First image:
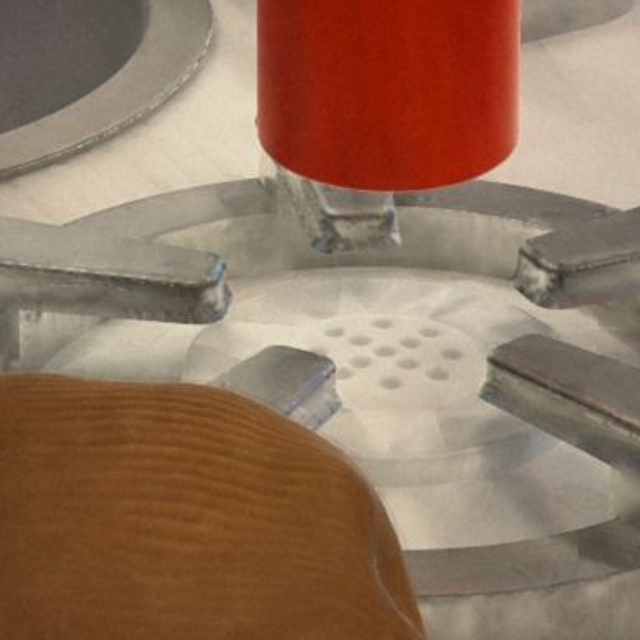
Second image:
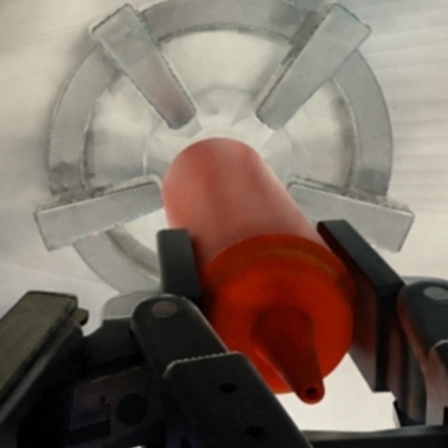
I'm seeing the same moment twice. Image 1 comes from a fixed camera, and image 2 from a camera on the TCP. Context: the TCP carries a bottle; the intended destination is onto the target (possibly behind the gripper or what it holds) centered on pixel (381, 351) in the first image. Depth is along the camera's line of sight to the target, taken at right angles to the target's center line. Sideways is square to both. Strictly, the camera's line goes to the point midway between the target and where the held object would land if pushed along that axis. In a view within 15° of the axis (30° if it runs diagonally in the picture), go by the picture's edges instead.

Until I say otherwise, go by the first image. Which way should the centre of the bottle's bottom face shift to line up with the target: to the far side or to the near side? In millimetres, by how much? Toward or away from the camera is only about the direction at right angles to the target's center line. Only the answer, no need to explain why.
Far side, 6.9 mm

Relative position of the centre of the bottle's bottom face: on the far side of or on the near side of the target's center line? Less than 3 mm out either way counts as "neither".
Near side

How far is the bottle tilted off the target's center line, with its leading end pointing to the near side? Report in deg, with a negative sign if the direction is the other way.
-1

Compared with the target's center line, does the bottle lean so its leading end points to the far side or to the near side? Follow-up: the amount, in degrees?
Far side, 1 degree
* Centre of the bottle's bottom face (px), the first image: (388,140)
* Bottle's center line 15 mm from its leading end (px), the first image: (388,38)
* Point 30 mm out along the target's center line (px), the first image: (386,158)
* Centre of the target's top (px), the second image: (219,166)
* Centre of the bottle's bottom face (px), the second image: (216,189)
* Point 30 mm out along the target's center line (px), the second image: (232,192)
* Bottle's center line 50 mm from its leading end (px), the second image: (243,249)
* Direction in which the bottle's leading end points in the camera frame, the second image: [0.02, -0.21, 0.98]
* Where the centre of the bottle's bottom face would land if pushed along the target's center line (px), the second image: (203,158)
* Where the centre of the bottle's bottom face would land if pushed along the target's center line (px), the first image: (382,373)

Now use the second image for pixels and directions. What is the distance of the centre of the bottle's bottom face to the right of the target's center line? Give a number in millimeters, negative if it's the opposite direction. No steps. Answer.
-4.4
